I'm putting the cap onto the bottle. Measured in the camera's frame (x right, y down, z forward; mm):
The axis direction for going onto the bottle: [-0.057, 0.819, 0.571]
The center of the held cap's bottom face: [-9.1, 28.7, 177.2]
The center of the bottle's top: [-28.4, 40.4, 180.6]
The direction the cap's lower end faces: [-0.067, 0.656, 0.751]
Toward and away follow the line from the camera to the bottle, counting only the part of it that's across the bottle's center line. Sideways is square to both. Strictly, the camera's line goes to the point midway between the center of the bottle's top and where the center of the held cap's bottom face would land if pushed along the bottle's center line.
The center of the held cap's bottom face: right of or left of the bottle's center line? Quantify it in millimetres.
Right, 19 mm

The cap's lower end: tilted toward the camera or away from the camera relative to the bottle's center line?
Away

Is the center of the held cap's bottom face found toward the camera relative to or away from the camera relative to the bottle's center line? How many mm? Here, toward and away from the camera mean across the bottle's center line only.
Away, 2 mm

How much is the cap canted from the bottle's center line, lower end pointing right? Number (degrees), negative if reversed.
1
